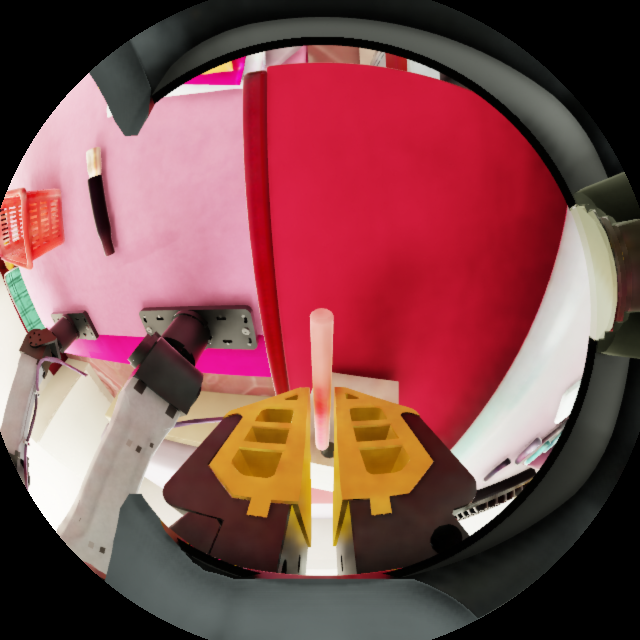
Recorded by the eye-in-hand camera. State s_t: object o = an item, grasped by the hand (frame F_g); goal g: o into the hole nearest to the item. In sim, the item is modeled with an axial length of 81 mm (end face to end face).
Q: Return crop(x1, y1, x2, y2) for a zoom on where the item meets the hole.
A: crop(260, 400, 360, 500)
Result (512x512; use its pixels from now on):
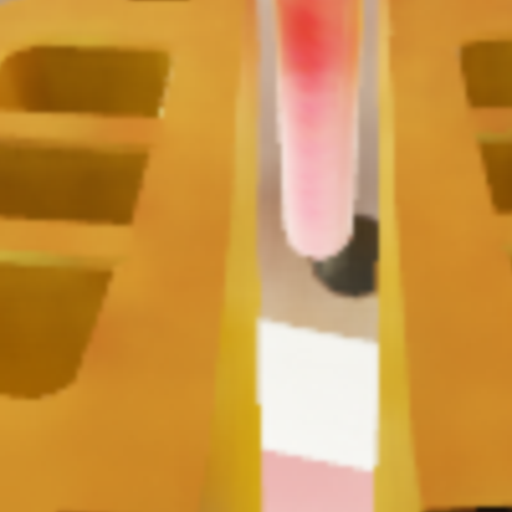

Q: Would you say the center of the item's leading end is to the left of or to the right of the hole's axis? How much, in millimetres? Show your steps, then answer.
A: Leading end at (319, 228), hole at (353, 255)
Gap along the axis ≈ 5.7 mm
Pushed straight in, it lands at (318, 249)
Its miss has a component of 34.9 px left
Scale that way ≈ 9.29 px/mm
Offset = 34.9 / 9.29 = 3.8 mm
Answer: Left, 3.8 mm
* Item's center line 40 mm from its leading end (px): (317, 5)
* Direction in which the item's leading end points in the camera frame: [0.01, 0.84, 0.54]
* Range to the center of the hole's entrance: 13.5 cm
